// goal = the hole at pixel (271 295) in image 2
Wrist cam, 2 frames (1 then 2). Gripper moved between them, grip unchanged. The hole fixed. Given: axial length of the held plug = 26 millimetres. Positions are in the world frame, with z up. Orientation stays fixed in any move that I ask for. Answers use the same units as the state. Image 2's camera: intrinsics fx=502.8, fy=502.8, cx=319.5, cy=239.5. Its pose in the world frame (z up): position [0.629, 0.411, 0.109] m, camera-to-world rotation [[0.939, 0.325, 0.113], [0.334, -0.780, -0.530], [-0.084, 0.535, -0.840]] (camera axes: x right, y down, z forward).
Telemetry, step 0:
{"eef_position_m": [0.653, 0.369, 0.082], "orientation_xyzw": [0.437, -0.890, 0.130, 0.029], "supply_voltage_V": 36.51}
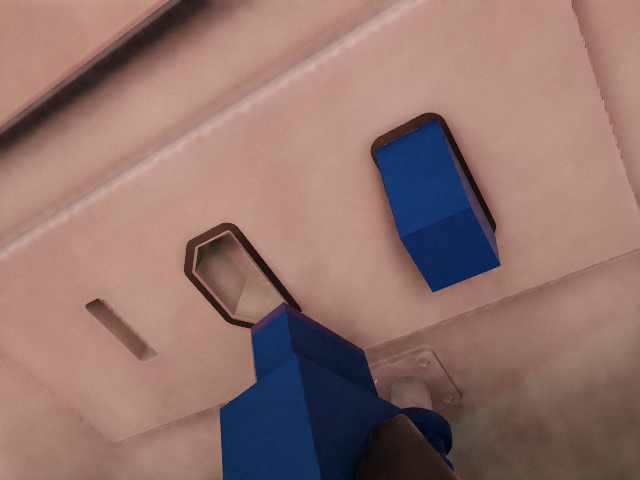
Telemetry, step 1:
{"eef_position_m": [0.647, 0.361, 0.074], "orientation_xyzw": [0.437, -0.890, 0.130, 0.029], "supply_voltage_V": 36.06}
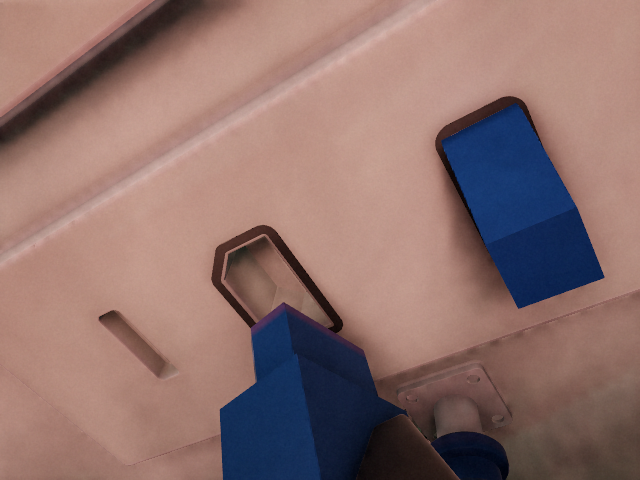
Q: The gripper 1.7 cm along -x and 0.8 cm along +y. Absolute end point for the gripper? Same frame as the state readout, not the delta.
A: [0.630, 0.369, 0.074]

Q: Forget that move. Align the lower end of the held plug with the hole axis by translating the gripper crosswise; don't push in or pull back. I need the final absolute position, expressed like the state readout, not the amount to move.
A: [0.641, 0.359, 0.074]

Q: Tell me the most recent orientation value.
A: [0.437, -0.890, 0.130, 0.029]
